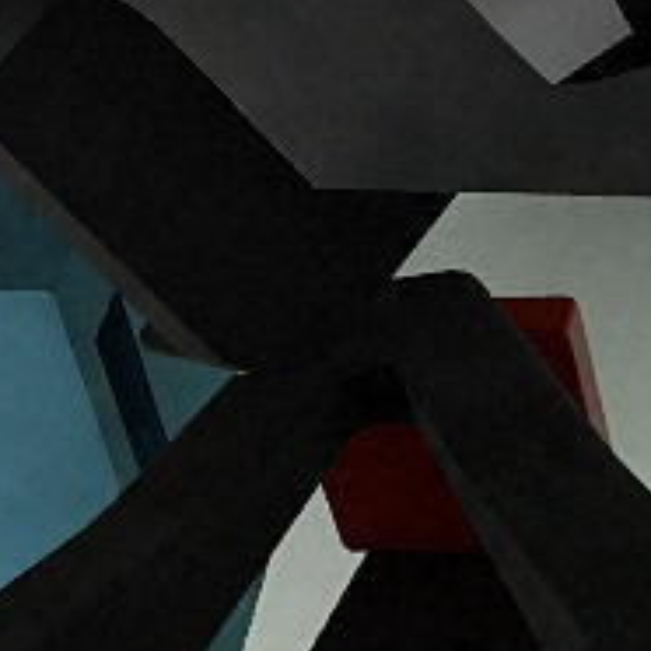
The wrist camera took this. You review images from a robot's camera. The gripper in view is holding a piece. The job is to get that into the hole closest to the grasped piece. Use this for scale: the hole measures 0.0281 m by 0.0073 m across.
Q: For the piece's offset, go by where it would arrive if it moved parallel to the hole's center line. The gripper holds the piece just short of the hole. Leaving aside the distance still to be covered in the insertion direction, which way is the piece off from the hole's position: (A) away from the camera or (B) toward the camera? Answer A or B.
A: B
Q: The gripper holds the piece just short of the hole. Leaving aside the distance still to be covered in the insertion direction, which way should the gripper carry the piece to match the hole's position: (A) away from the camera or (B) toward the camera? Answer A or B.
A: A
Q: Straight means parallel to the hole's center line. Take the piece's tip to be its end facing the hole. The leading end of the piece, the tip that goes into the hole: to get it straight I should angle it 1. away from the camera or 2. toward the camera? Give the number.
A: 2
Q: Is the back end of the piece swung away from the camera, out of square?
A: No
